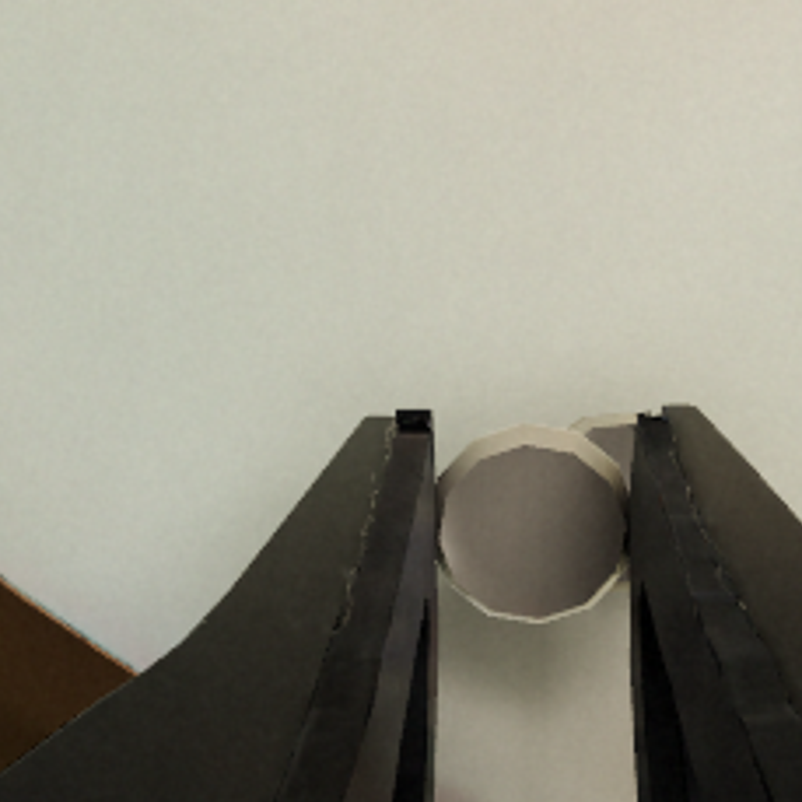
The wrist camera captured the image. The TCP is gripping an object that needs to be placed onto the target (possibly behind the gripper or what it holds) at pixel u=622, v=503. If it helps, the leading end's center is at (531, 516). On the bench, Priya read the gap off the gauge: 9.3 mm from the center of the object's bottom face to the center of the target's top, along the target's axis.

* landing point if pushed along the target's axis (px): (531, 512)
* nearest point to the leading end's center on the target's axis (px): (630, 506)
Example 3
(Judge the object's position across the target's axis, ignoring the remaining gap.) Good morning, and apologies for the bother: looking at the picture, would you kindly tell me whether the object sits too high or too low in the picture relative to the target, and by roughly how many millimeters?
Too low, by 0.8 mm
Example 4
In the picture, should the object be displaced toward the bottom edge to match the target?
No
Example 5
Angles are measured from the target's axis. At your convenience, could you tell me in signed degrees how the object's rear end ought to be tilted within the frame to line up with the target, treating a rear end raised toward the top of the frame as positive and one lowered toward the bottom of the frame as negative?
+15.2°
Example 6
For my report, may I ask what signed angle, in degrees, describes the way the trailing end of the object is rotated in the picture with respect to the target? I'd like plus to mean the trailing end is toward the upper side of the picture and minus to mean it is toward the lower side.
-15.2°
